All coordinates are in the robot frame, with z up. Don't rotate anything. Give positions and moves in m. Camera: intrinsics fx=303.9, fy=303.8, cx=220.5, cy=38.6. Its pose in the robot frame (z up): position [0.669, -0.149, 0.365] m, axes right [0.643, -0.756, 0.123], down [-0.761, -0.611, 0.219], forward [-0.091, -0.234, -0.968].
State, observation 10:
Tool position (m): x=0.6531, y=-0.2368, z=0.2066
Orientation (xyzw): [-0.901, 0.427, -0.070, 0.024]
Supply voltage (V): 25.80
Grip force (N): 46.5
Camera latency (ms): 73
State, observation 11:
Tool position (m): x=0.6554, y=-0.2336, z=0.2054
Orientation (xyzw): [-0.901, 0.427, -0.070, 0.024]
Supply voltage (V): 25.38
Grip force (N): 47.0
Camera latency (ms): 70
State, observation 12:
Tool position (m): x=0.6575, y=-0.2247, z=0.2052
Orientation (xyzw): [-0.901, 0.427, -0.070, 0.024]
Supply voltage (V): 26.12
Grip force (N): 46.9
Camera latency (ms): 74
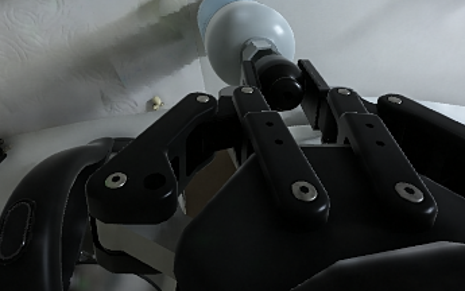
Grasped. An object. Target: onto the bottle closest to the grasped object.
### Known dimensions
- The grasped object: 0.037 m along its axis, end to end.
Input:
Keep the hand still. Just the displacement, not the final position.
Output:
x=0.0000, y=0.0000, z=0.0000
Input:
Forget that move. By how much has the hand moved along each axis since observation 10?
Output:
x=0.0044, y=0.0121, z=-0.0014
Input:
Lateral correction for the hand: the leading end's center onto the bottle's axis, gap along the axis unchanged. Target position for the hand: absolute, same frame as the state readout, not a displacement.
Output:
x=0.6606, y=-0.2187, z=0.2052
